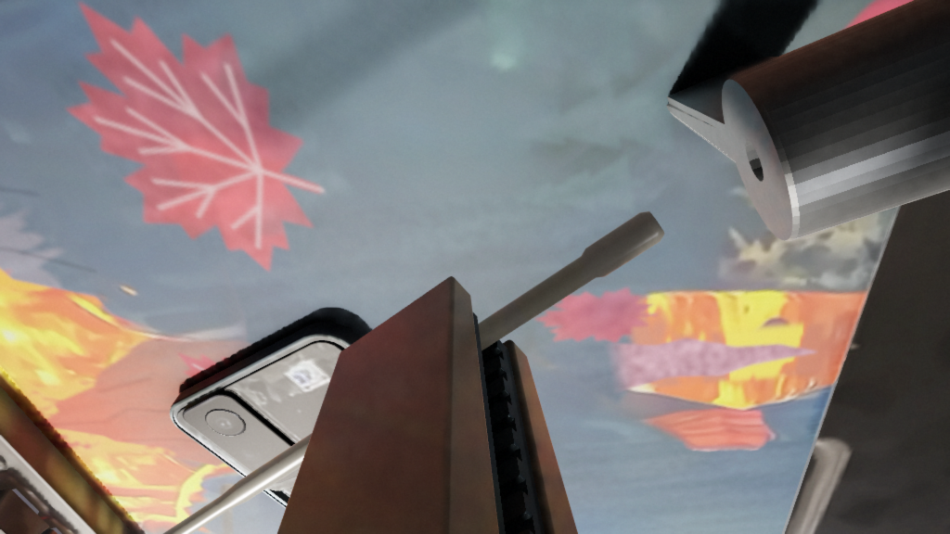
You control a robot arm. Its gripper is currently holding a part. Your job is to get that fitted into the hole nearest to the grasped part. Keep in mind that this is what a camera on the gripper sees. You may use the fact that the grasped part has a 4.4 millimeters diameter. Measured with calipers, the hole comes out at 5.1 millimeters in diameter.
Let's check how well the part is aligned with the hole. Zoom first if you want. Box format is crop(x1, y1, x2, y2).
crop(410, 0, 860, 450)
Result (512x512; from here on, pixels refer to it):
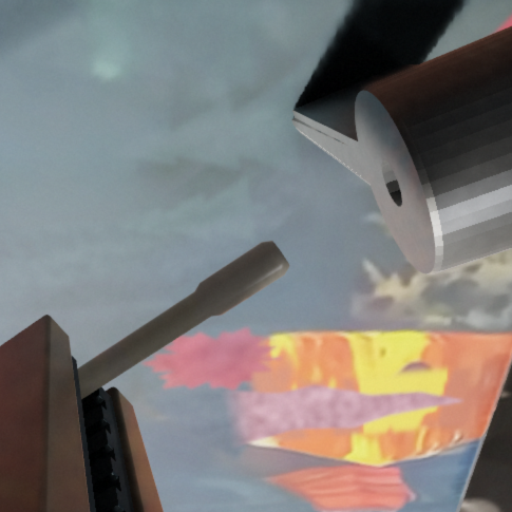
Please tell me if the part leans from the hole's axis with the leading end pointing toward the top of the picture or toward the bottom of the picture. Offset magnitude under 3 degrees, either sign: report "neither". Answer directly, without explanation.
Up
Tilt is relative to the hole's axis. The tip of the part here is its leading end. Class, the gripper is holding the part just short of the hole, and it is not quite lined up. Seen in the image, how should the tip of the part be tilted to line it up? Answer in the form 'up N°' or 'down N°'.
down 14°
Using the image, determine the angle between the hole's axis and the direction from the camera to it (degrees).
78
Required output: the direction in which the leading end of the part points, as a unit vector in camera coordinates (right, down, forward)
[0.80, -0.55, -0.24]
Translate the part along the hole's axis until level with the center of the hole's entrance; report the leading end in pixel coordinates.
(398, 211)
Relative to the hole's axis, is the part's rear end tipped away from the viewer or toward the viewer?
Toward
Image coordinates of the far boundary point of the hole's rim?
(386, 185)
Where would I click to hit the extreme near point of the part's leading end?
(282, 252)
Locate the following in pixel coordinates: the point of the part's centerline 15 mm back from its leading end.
(166, 327)
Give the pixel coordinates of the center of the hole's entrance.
(391, 183)
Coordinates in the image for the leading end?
(280, 253)
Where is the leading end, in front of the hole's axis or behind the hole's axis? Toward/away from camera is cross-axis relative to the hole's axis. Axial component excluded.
Behind
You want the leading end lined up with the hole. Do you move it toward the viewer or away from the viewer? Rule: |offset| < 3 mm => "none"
none
